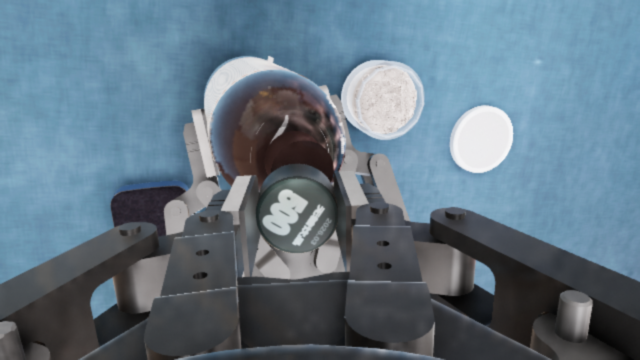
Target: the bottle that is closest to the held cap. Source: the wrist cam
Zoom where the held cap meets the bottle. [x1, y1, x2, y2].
[200, 60, 390, 250]
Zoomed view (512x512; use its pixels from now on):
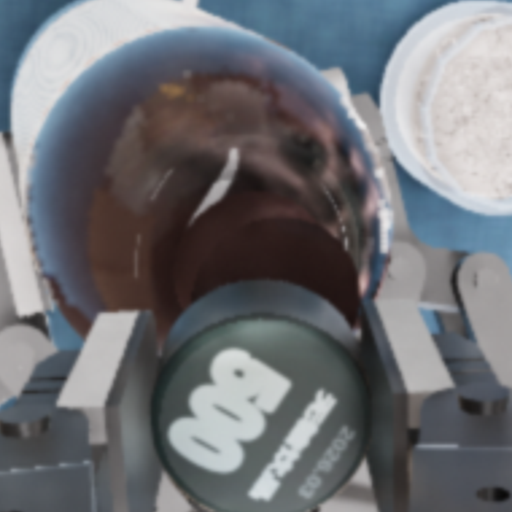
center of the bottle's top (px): (277, 302)
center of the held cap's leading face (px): (261, 377)
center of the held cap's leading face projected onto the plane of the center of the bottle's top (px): (253, 365)
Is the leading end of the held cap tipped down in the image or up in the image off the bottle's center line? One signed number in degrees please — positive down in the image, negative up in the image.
-1
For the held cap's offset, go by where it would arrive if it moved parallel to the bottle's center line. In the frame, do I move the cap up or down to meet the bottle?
up
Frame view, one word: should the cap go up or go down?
up
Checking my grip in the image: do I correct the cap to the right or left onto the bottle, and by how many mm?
Right, 3.5 mm
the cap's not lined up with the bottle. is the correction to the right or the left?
to the right
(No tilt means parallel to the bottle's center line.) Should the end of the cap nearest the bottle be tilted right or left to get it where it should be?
left
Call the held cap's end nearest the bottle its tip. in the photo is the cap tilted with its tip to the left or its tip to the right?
right
